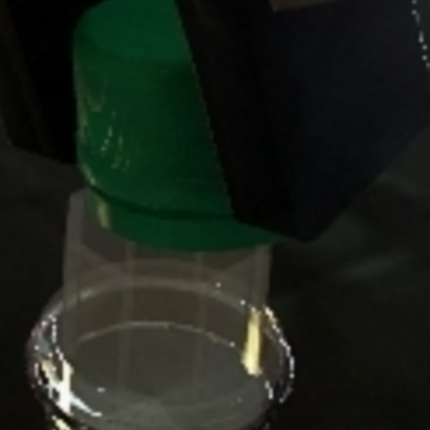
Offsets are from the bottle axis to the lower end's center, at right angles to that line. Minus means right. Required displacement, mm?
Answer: 4.6 mm

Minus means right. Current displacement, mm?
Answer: -4.6 mm

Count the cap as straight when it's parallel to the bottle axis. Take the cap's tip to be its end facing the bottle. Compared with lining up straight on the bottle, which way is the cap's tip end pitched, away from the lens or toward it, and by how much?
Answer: Toward the lens, 9.2°

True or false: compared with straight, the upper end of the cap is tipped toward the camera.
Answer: False

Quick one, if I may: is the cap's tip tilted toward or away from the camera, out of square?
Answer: Toward

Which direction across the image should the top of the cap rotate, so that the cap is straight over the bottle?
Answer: Right

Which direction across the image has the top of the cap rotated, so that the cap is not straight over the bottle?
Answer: Left
